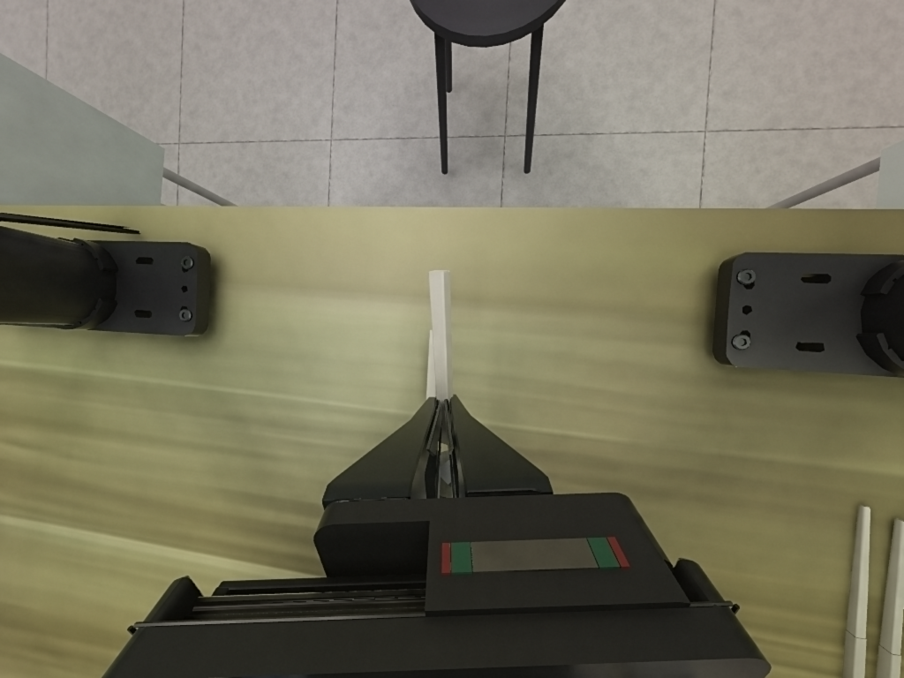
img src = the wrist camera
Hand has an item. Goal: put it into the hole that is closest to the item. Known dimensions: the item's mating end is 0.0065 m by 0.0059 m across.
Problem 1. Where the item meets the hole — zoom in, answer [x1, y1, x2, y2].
[390, 410, 500, 520]
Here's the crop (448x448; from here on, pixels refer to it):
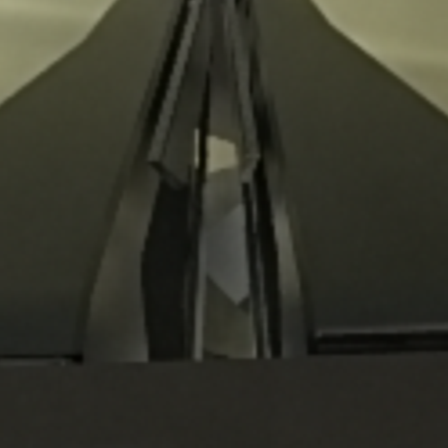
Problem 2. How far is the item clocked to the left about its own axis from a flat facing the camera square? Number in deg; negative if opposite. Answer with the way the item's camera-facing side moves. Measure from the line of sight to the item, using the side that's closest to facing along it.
30.1
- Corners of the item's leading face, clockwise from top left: (220, 107), (263, 121), (243, 148), (199, 134)
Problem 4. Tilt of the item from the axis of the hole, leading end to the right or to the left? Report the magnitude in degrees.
Hard to tell from this view: probably between 24.0° left and 4.0° right. I'd look again from closer, or from another side.
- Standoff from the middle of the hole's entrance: 10.5 mm
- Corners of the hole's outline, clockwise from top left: (185, 252), (251, 194), (319, 256), (252, 320)
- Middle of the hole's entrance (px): (252, 254)
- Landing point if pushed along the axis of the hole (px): (234, 177)
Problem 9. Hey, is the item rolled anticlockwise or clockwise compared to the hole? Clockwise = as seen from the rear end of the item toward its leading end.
Anticlockwise
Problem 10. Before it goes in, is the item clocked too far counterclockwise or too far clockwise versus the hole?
counterclockwise
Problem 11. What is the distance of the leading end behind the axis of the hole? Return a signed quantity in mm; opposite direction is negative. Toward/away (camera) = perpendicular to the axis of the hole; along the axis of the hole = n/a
10.8
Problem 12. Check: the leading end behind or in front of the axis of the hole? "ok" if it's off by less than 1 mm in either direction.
Behind
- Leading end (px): (231, 127)
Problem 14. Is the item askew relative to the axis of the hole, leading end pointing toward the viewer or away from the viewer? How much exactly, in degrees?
Hard to tell from this view: probably between 30.0° toward and 1.0° toward. A closer look or another angle would help.
